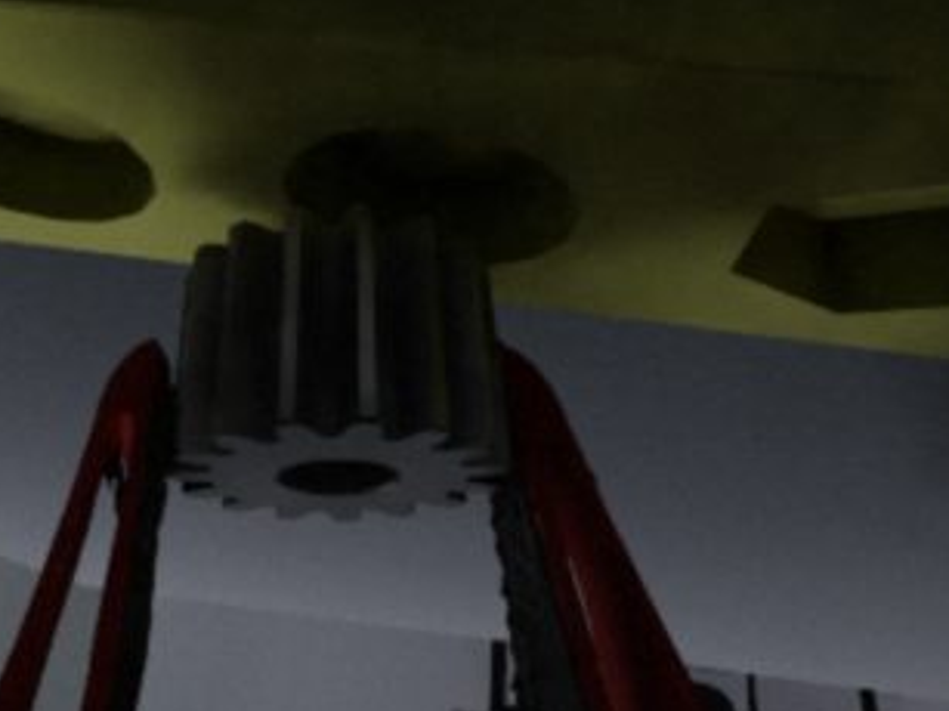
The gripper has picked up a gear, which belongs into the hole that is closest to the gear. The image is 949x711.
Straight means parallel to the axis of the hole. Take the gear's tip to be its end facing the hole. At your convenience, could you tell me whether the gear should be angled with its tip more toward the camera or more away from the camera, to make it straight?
Toward
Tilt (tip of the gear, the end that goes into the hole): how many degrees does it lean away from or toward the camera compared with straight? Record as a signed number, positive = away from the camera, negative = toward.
3°
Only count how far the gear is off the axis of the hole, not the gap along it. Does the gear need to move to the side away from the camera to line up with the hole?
No
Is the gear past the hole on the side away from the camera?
Yes
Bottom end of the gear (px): (338, 277)
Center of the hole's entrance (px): (428, 204)
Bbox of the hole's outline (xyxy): [282, 127, 579, 266]
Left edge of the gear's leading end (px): (187, 276)
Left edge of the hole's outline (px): (282, 183)
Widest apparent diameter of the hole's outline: 299 px
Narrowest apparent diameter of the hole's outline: 134 px
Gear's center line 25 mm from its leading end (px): (338, 473)
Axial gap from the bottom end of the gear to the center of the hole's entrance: 1.10 cm
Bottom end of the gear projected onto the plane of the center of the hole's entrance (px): (349, 205)
